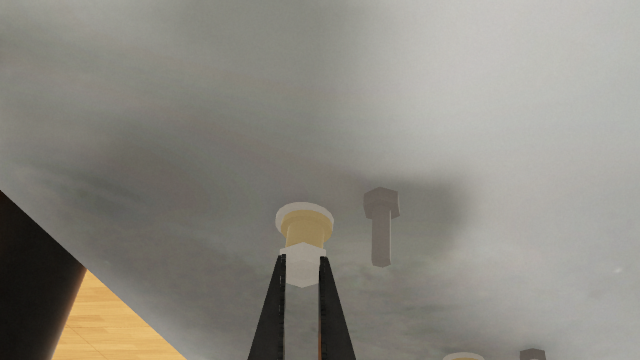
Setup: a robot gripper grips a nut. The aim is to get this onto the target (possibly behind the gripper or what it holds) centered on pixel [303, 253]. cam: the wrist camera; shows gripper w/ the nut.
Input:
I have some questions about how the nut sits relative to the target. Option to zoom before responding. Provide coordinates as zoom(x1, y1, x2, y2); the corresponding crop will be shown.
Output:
zoom(260, 200, 360, 300)
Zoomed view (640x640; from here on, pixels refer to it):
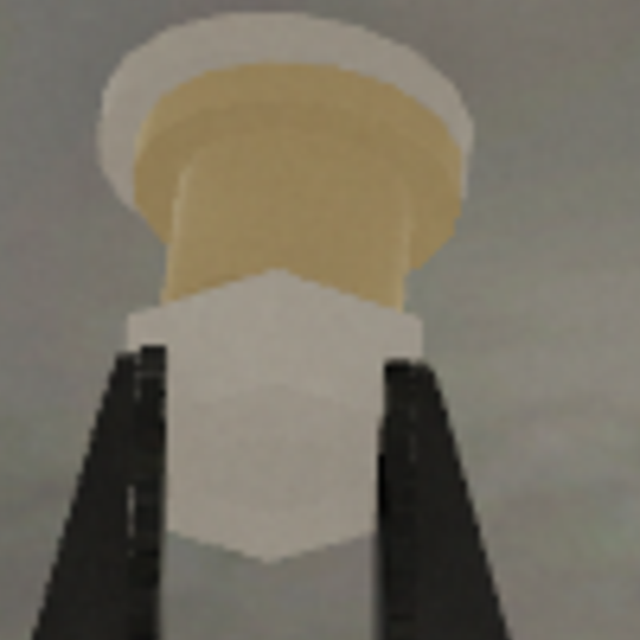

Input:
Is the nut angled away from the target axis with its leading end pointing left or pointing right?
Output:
left

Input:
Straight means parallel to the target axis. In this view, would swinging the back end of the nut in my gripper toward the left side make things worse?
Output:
No

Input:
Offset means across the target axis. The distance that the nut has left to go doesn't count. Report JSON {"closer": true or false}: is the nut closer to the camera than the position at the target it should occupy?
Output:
{"closer": true}

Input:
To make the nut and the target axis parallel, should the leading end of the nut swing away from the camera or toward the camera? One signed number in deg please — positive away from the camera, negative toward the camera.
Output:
-2

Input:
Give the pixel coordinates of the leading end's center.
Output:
[273, 363]

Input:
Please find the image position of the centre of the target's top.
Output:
[278, 340]

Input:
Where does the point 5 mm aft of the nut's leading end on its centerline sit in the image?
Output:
[272, 475]

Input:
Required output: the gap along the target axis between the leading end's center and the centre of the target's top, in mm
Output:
4.4

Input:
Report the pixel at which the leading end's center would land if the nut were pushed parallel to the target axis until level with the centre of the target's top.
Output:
[284, 270]

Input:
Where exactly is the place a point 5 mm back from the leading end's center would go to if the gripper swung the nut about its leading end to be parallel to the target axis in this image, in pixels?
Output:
[260, 476]
